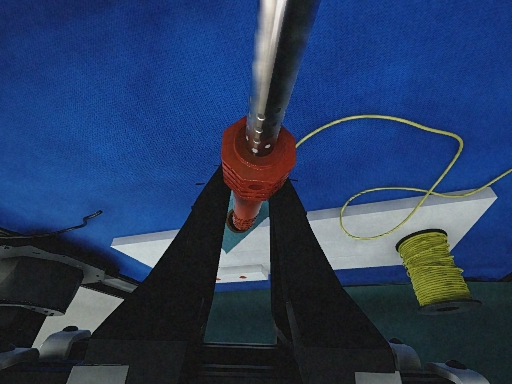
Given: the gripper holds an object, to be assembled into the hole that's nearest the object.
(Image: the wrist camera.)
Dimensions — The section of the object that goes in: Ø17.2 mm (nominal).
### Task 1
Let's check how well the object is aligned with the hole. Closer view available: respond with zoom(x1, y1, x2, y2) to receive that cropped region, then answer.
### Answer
zoom(210, 170, 310, 270)
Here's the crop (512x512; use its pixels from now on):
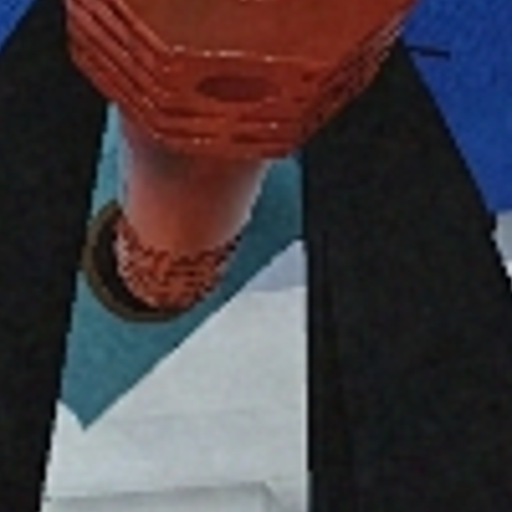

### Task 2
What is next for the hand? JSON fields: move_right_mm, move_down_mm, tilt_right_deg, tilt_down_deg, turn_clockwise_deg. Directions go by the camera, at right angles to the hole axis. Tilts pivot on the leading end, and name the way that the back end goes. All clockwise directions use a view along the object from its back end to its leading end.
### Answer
{"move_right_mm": -3.4, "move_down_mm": -0.7, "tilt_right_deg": -2, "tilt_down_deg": 9, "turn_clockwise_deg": 0}

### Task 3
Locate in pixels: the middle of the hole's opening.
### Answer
(149, 255)

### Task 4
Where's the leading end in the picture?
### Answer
(171, 255)

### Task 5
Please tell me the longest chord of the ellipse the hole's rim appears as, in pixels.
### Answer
113 px

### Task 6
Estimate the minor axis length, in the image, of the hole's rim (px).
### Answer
111 px

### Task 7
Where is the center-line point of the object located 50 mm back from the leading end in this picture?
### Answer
(193, 155)

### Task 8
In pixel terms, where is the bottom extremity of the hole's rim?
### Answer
(149, 311)

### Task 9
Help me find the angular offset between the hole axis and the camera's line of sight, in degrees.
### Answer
4.5 deg

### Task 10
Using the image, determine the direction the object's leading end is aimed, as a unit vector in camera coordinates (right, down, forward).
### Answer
[-0.10, 0.34, 0.94]

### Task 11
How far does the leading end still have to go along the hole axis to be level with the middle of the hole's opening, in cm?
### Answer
Unclear from nearly end-on: roughly 0.20 to 2.30 cm. A look from the side would settle it.

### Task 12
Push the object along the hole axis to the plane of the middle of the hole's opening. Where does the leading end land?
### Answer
(171, 259)
